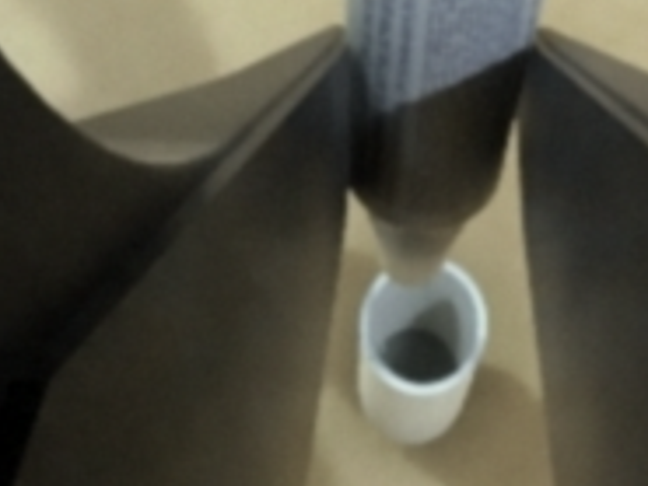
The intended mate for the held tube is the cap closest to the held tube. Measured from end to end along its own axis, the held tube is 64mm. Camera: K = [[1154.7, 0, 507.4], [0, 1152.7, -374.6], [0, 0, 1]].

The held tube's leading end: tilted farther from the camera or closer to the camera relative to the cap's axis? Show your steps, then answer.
Leading end at (411, 260)
30 mm back along its center line: (438, 59)
If it were straight, that would be at (438, 111)
The difference has a component of 53.2 px farther from the camera
At about 10.06 px/mm, that's 53.2 / 10.06 = 5.3 mm
Its back end leans asin(5.3 / 30) = 10° that way, so its leading end points closer to the camera
Answer: Closer
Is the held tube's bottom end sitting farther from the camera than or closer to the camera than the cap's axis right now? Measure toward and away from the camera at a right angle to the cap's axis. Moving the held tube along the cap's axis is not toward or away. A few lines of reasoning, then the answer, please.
Leading end at (411, 260), cap at (423, 322)
Gap along the axis ≈ 20.6 mm
Pushed straight in, it lands at (397, 339)
Its miss has a component of 22.1 px closer to the camera
Scale that way ≈ 9.32 px/mm
Offset = 22.1 / 9.32 = 2.4 mm
Answer: Closer
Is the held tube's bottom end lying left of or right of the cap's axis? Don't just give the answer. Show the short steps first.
Leading end at (411, 260), cap at (423, 322)
Gap along the axis ≈ 20.6 mm
Pushed straight in, it lands at (397, 339)
Its miss has a component of 22.9 px left
Scale that way ≈ 8.52 px/mm
Offset = 22.9 / 8.52 = 2.7 mm
Answer: Left
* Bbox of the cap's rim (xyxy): [369, 265, 477, 382]
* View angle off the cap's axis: 21 degrees
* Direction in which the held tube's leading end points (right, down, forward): [-0.12, 0.88, 0.46]
